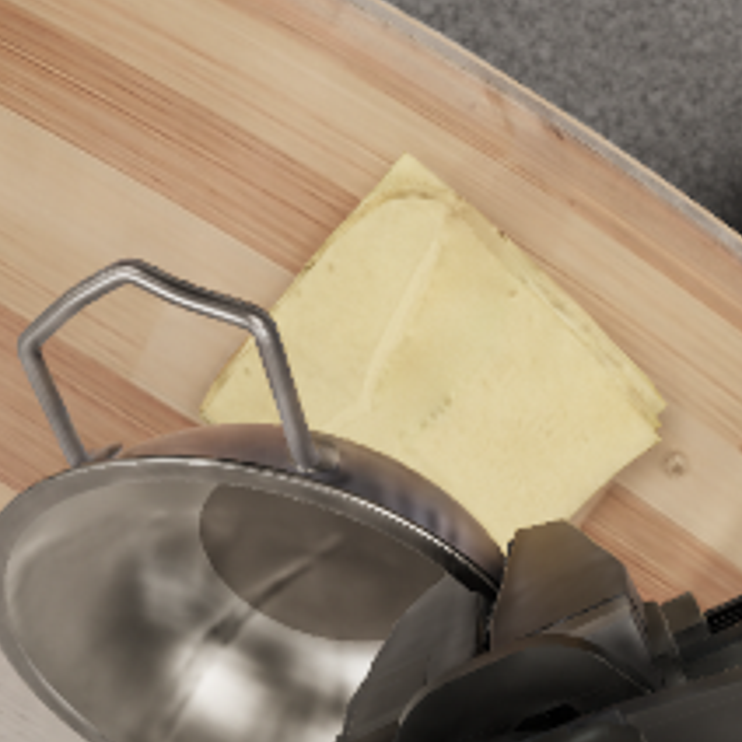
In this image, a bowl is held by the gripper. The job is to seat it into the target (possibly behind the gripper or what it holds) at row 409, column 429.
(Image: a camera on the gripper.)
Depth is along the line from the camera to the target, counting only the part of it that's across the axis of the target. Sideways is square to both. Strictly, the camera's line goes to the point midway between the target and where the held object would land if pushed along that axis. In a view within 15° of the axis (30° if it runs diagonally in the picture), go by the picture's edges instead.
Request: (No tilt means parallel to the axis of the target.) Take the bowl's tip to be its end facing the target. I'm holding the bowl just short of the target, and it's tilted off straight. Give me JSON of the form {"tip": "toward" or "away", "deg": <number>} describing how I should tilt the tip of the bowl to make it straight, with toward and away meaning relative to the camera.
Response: {"tip": "away", "deg": 21.4}

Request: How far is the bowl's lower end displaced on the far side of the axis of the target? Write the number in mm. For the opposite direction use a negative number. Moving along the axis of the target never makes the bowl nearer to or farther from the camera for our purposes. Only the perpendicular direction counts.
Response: -17.7

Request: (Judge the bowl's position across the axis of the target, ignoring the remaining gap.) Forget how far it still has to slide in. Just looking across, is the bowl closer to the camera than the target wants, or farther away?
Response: closer

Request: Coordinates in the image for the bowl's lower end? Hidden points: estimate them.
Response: (320, 553)

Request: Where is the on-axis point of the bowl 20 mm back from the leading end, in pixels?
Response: (285, 641)

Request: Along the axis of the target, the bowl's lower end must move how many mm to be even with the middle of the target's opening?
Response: Can't tell exactly from this far: roughly 119 to 152 mm. A closer look would help.
